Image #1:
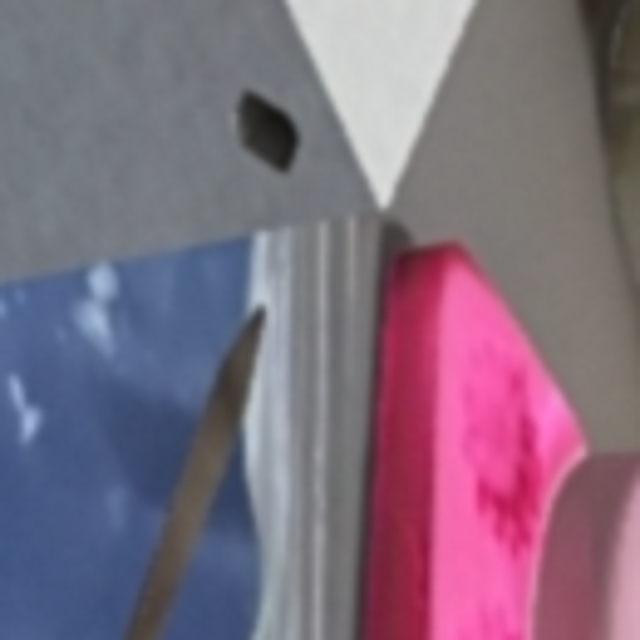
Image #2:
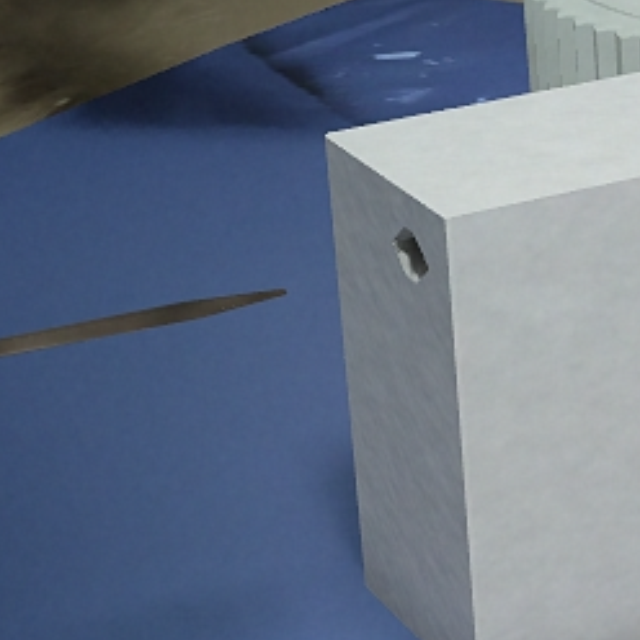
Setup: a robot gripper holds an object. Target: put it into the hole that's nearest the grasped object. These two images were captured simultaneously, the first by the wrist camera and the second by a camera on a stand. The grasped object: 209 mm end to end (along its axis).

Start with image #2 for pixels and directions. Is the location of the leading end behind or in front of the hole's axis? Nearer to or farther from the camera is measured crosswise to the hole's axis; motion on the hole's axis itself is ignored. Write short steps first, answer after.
Image #2: leading end at (284, 291), hole at (410, 255)
Image #1: leading end at (262, 307), hole at (266, 132)
Let g be the gap along the axis, d the offset away from image #2's camera, and s the offset downward in image #2
s ≈ 0.9 mm
In image #2 it looks 13.3 mm out along the axis: 0.93 g + 0.36 d = 13.3
In image #1 it looks 6.4 mm across the axis (right is positive): -0.93 d - 0.37 s = 6.4
Solving: g = 17.1 mm, d = -7.2 mm
Answer: in front

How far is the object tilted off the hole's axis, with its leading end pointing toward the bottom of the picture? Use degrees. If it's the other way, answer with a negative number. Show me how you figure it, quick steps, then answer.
Leading end at (284, 291)
20 mm back along its center line: (97, 329)
If it were straight, that would be at (95, 333)
The difference has a component of 4.1 px toward the top of the picture
At about 10.18 px/mm, that's 4.1 / 10.18 = 0.4 mm
Its tail end leans asin(0.4 / 20) = 1° that way, so its leading end points toward the bottom of the picture
Answer: 1
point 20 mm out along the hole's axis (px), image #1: (198, 265)
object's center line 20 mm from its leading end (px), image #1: (204, 469)
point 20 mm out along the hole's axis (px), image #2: (234, 294)
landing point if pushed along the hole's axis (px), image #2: (436, 258)
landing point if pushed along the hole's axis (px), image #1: (316, 193)

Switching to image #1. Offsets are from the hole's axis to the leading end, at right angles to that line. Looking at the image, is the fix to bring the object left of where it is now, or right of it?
The fix is to bring it left.

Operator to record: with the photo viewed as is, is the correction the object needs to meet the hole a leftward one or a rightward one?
Leftward
